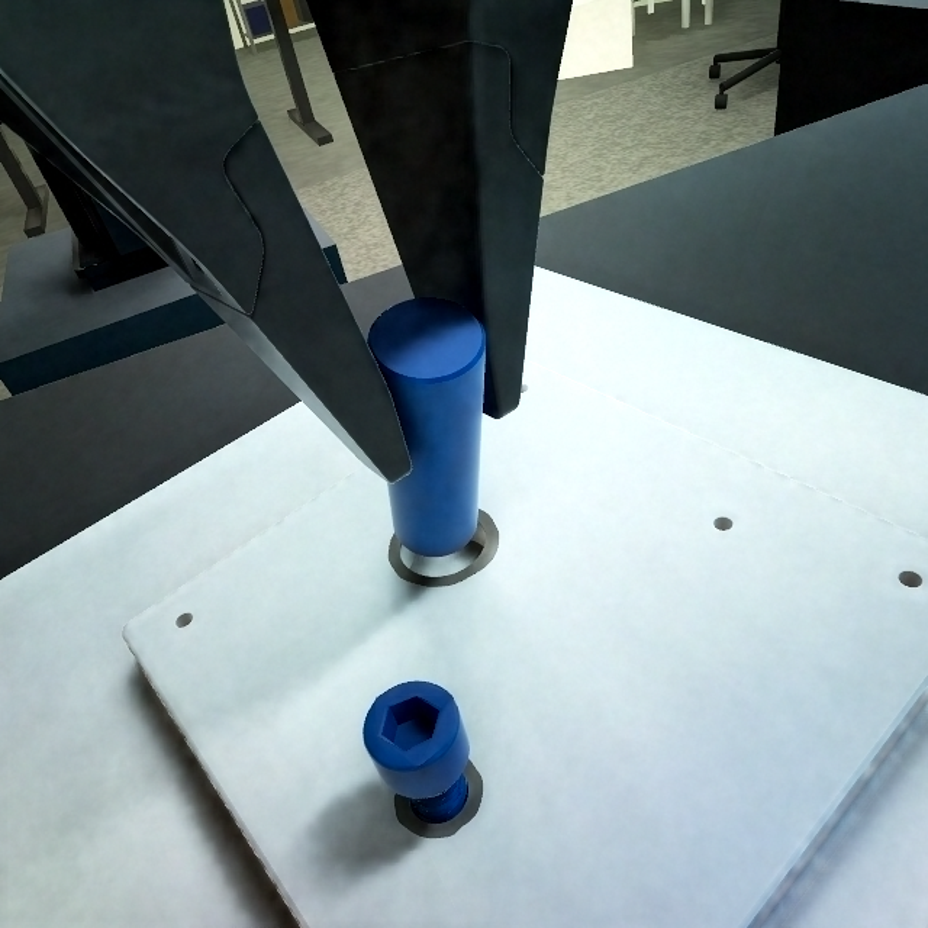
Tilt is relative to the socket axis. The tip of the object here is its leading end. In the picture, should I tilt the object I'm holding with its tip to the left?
No

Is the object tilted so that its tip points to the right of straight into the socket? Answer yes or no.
no

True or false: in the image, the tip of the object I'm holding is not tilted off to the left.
False

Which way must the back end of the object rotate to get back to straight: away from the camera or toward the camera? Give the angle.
Away from the camera, 17°
